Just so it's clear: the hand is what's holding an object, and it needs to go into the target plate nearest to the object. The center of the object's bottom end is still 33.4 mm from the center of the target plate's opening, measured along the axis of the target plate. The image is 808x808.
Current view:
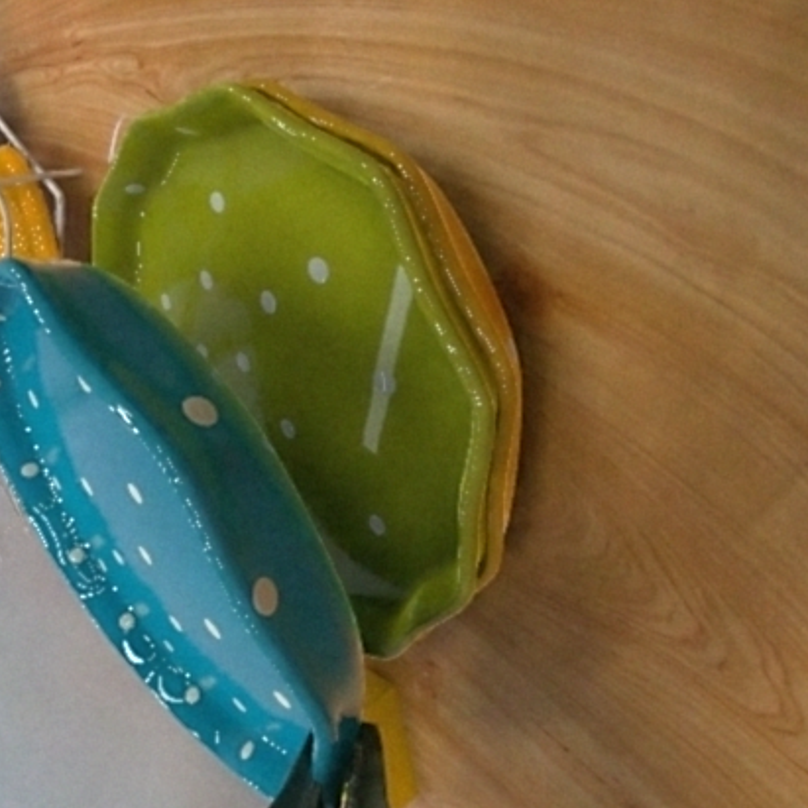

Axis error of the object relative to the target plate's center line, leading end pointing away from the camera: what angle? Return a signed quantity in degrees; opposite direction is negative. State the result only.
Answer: +1
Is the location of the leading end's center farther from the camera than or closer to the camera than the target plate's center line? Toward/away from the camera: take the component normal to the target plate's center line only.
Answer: farther
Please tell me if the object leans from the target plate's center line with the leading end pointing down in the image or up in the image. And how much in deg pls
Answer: up, 4°
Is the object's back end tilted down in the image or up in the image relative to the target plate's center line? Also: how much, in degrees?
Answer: down, 4°
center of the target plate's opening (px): (222, 404)
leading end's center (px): (161, 524)
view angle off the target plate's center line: 63°
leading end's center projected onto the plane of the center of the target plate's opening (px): (243, 478)
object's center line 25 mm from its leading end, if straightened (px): (95, 564)
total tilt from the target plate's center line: 4°
